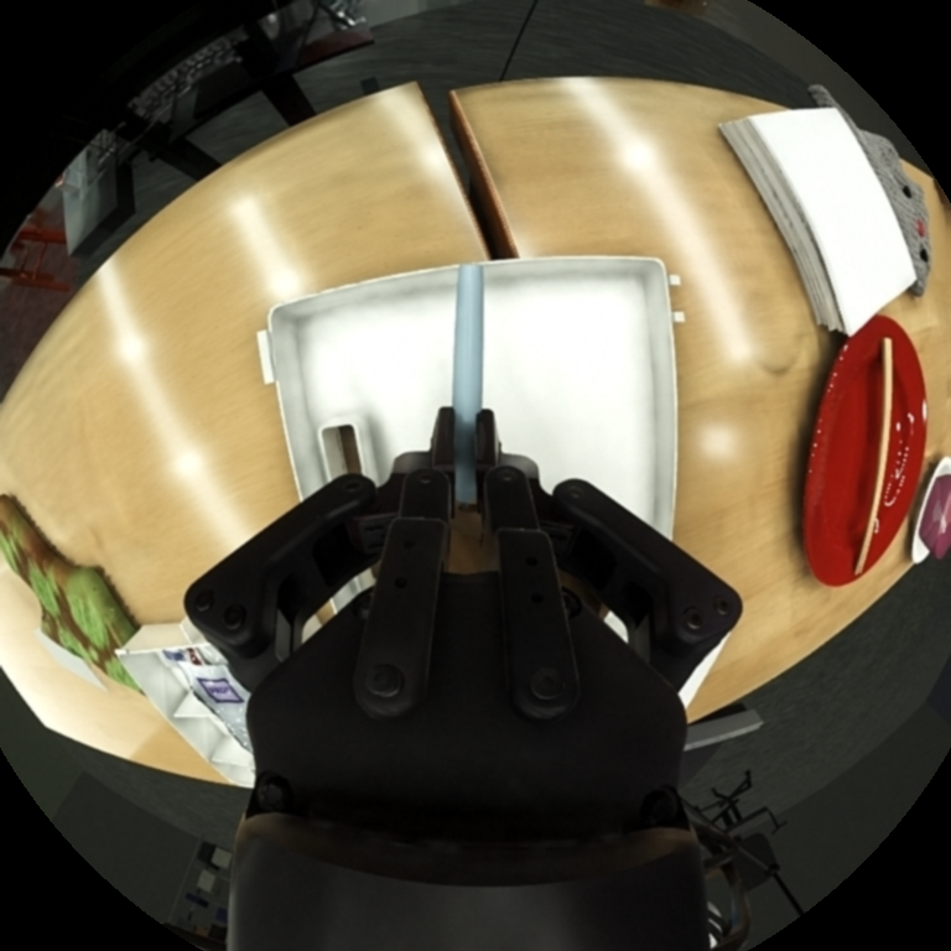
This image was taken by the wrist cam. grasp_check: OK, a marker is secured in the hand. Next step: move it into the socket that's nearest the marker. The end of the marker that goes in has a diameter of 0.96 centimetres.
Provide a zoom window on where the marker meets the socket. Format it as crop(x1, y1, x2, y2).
crop(400, 410, 530, 540)
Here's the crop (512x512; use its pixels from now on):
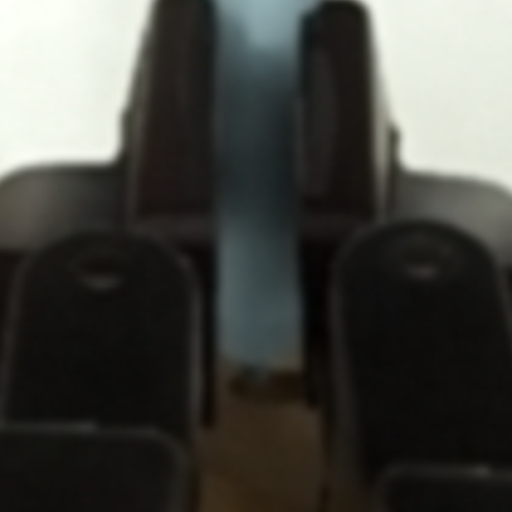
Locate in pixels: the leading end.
(255, 381)
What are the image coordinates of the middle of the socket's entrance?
(275, 386)
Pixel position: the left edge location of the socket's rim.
(225, 385)
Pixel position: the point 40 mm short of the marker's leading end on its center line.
(263, 65)
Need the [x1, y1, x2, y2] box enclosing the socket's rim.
[226, 368, 324, 404]
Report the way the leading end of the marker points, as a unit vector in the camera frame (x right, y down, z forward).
[-0.04, 0.80, 0.60]
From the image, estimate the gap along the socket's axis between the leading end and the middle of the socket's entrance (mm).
1.1 mm
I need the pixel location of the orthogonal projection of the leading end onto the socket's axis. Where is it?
(275, 376)
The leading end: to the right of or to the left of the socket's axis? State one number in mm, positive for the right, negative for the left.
-2.2
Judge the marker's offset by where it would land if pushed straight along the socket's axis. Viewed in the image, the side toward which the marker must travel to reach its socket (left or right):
Right
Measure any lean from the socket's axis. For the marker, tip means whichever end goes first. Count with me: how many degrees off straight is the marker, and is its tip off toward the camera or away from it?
21 degrees, away from the camera.
